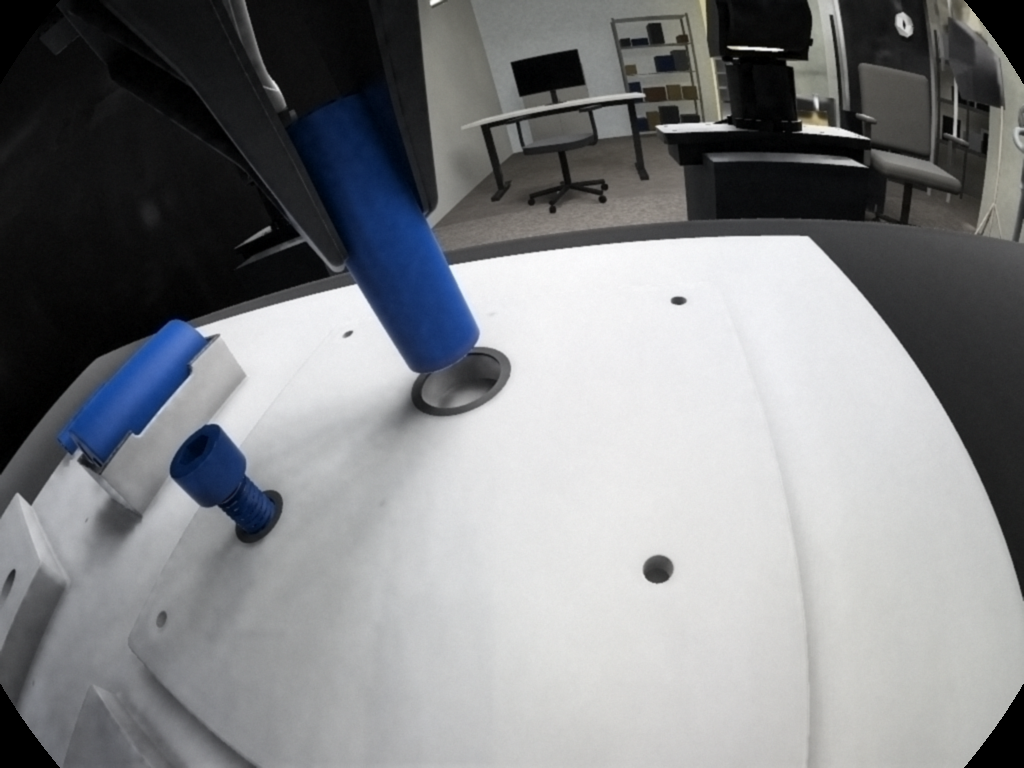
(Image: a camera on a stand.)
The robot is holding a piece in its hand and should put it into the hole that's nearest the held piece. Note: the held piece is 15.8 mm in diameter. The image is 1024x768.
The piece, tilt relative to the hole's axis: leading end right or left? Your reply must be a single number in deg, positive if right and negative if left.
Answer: 6
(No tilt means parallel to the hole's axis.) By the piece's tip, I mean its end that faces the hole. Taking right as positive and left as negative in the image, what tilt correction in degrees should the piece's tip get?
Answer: -6°
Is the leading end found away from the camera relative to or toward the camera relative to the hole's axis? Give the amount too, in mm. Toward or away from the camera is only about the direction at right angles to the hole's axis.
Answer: 2.2 mm away
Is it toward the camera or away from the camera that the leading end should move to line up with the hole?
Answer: Toward
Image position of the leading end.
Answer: [443, 347]
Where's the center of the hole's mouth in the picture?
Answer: [459, 378]
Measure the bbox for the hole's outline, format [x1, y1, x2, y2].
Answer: [420, 352, 501, 408]
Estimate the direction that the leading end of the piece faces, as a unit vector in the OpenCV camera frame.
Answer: [0.34, 0.72, 0.61]
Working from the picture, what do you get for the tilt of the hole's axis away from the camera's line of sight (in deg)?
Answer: 55
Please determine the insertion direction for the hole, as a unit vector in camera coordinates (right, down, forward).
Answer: [0.24, 0.75, 0.62]
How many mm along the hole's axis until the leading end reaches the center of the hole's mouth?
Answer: 6.8 mm
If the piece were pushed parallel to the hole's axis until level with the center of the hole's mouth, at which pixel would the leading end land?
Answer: [454, 374]
